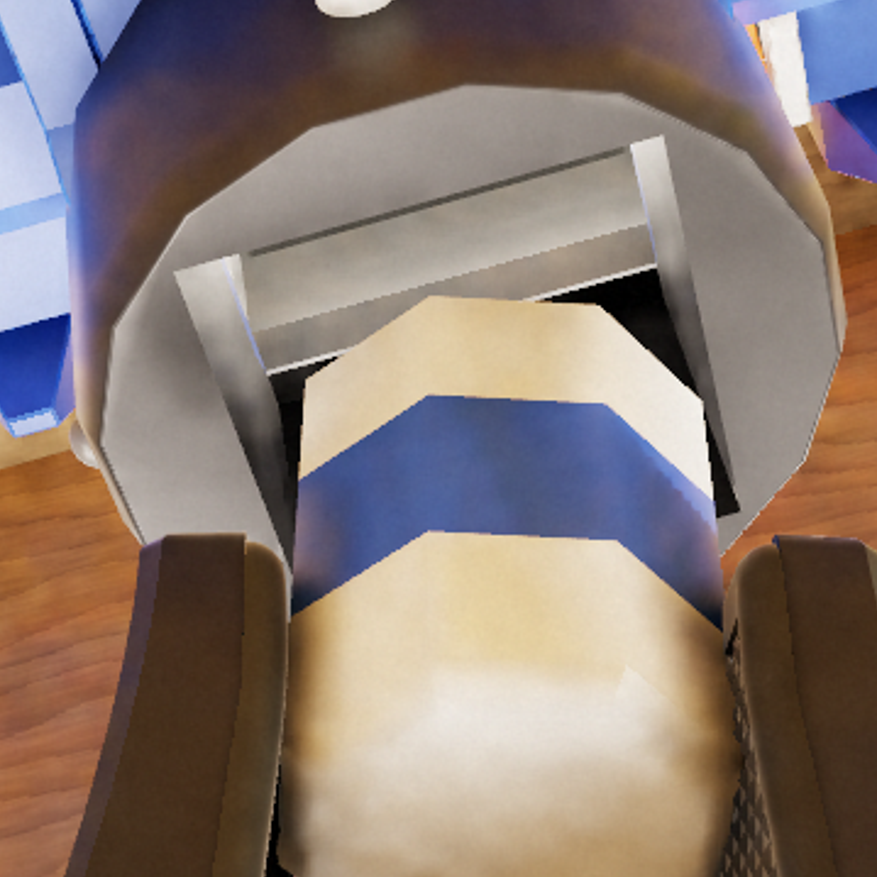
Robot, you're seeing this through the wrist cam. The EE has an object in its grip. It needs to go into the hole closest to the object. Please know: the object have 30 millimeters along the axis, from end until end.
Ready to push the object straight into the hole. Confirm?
Not yet. Tilt the object's tail end 9° right, pivoting on its leading end. Then guide it straight in.
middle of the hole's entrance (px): (475,399)
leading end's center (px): (496,427)
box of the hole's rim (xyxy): [171, 133, 743, 630]
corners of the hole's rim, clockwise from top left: (171,270), (664,133), (743,512), (311,630)
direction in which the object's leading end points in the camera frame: [0.00, -0.64, 0.76]
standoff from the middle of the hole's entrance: 4.6 mm
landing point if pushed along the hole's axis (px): (483,376)
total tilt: 9°
